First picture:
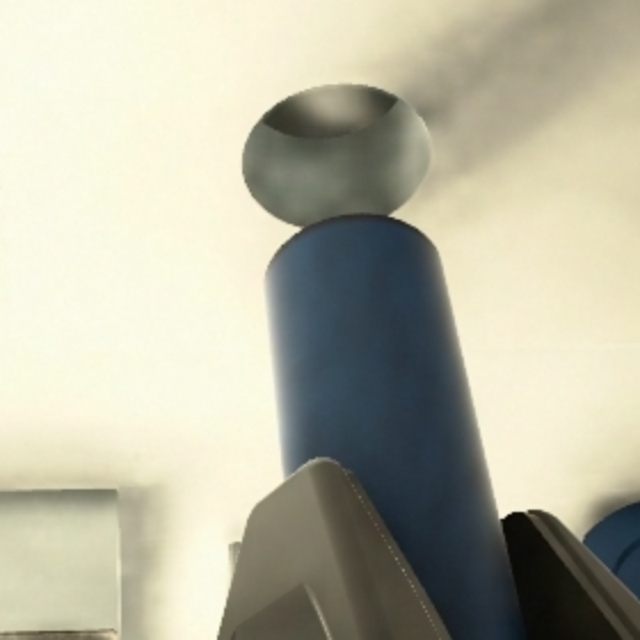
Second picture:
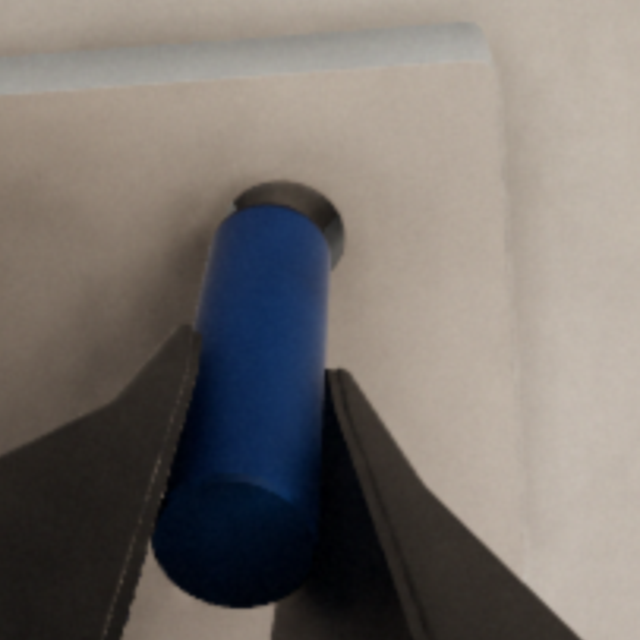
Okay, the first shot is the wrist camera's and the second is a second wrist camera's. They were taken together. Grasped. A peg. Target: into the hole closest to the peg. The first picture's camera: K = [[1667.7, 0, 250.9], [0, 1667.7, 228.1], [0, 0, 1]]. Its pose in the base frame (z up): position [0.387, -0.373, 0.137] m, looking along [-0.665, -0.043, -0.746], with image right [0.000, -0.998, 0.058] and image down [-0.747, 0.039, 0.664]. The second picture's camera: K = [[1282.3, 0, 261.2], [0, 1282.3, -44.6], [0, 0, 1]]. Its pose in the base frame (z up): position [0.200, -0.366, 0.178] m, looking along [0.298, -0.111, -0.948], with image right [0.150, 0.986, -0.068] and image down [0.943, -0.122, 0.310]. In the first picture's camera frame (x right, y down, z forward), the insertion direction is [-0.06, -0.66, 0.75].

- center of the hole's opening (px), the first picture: (336, 160)
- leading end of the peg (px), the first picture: (352, 278)
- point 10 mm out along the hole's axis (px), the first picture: (347, 233)
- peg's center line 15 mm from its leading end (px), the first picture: (373, 403)
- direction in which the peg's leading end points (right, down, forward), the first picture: [-0.06, -0.66, 0.75]
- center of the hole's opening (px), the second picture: (282, 237)
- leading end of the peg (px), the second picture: (270, 254)
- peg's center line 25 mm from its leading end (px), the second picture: (255, 375)
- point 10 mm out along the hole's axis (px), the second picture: (278, 276)
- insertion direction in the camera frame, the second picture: [0.07, -0.31, 0.95]
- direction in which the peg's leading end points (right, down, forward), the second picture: [0.07, -0.32, 0.94]
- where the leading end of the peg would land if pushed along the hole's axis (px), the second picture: (275, 211)
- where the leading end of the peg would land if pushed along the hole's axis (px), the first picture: (340, 194)
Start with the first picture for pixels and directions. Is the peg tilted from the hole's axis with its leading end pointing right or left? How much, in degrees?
0°
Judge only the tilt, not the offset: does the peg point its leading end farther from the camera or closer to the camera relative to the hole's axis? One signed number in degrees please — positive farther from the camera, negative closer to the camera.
0
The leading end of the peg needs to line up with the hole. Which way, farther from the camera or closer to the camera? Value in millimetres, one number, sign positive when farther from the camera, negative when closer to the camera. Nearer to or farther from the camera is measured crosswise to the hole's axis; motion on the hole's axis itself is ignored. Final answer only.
-4.1
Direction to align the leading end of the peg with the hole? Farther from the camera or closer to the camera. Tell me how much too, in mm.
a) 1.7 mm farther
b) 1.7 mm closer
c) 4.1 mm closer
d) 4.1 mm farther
c
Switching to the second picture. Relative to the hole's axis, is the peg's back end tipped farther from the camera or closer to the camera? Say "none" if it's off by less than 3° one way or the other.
none
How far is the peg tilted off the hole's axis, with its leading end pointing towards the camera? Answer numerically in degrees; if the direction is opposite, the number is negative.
+1
